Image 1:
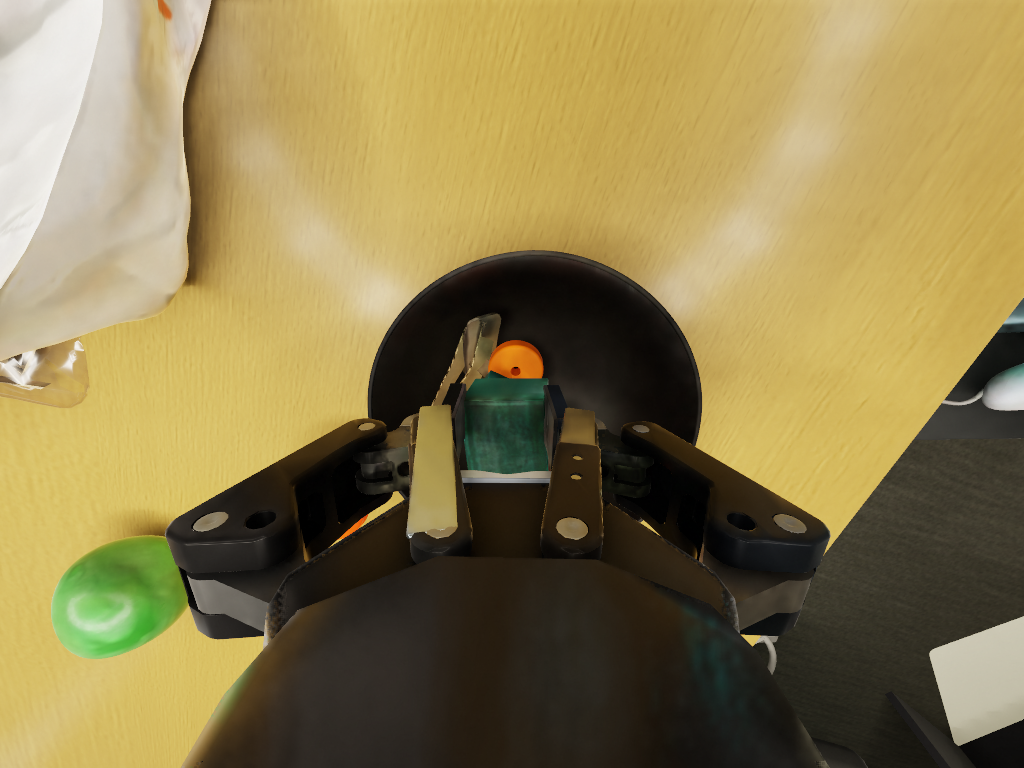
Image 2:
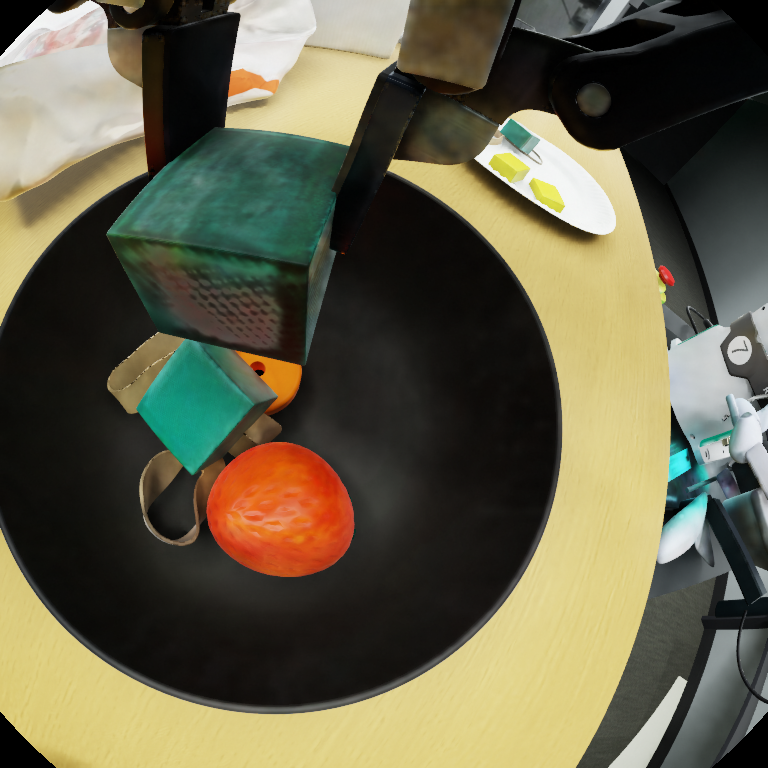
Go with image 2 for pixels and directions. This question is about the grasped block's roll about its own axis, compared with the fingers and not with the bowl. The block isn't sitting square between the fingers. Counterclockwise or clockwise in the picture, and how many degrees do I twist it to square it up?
Clockwise, 5°
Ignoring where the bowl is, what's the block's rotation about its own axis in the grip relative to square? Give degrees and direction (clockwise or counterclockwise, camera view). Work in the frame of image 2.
5° counterclockwise
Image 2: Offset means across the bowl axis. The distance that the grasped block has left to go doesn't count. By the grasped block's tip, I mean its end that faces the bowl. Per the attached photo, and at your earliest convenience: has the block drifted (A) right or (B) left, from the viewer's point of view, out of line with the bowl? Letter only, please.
B
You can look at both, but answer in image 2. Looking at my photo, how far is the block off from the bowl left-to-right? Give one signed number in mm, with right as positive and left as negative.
-3.9 mm
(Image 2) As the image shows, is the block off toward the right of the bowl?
No
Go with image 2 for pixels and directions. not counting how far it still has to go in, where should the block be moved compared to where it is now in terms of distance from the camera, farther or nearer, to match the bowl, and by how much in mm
nearer, 11.8 mm
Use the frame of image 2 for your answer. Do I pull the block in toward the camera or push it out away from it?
Pull it in toward the camera, 11.8 mm.
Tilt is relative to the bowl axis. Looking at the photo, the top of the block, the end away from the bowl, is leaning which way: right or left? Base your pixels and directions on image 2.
left
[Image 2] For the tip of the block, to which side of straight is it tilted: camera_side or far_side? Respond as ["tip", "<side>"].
["tip", "camera_side"]
